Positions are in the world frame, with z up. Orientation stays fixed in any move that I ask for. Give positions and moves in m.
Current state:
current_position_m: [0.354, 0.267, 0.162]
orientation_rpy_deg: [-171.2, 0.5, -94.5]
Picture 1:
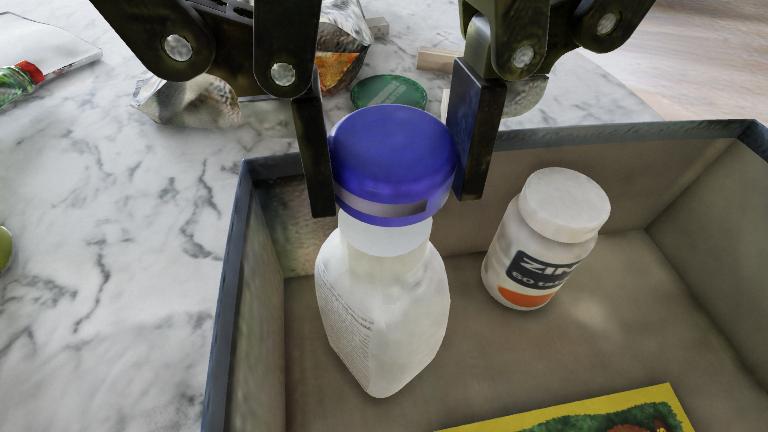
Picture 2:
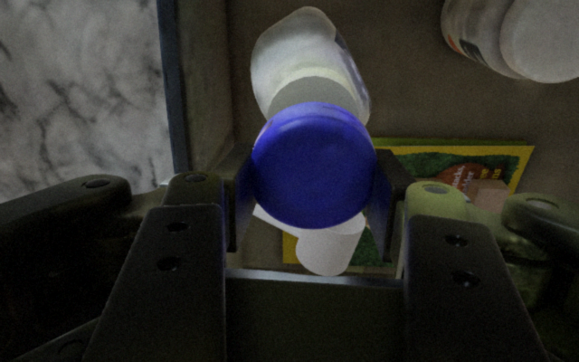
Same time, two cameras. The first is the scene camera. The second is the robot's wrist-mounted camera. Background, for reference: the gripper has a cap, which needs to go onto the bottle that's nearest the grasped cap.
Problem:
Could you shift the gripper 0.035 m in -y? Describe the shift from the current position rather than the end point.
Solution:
[0.000, -0.035, 0.000]
